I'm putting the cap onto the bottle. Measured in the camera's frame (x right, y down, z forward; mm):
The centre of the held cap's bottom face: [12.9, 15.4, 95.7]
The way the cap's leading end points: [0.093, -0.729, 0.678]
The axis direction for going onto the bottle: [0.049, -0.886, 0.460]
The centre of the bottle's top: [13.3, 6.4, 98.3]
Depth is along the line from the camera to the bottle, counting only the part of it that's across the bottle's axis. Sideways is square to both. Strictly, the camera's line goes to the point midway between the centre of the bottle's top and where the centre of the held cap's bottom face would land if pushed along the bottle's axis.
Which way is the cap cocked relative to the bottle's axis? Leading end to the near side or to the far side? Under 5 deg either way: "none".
Far side

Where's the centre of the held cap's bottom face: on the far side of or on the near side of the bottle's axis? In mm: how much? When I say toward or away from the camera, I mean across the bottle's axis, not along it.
1.8 mm to the far side

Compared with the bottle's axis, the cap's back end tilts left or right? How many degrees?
0.7 deg left
